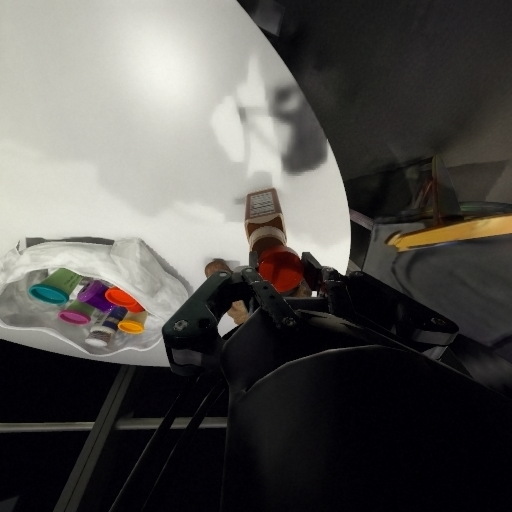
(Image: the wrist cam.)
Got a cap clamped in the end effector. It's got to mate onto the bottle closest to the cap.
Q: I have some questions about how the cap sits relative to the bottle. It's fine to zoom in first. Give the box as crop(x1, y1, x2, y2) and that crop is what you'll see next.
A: crop(210, 200, 320, 310)
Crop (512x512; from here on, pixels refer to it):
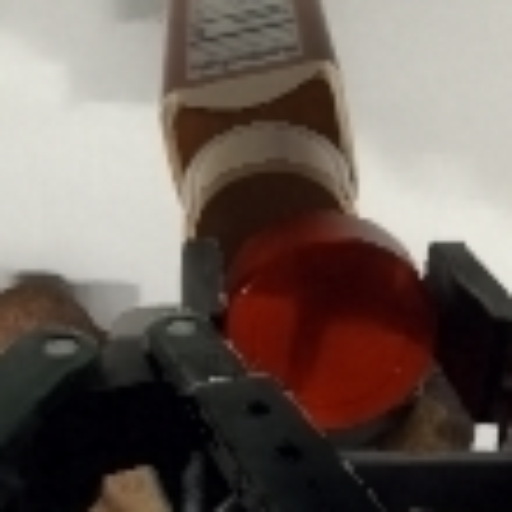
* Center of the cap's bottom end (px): (320, 306)
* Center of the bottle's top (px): (271, 232)
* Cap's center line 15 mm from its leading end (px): (330, 341)
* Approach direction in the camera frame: [-0.03, -0.67, 0.74]
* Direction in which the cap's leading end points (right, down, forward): [-0.02, -0.41, 0.91]
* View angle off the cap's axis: 29°
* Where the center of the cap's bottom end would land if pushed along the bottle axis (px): (314, 270)
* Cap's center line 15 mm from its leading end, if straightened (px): (329, 359)

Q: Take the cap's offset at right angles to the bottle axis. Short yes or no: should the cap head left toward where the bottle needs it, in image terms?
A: Yes

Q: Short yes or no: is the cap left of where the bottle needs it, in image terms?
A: No

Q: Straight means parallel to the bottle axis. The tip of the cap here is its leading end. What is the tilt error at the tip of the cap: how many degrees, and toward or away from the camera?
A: 18° away from the camera

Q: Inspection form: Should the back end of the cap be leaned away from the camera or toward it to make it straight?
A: The back end should be leaned 18° away from the camera.

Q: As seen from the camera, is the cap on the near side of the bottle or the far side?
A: far

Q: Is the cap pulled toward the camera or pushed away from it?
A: pushed
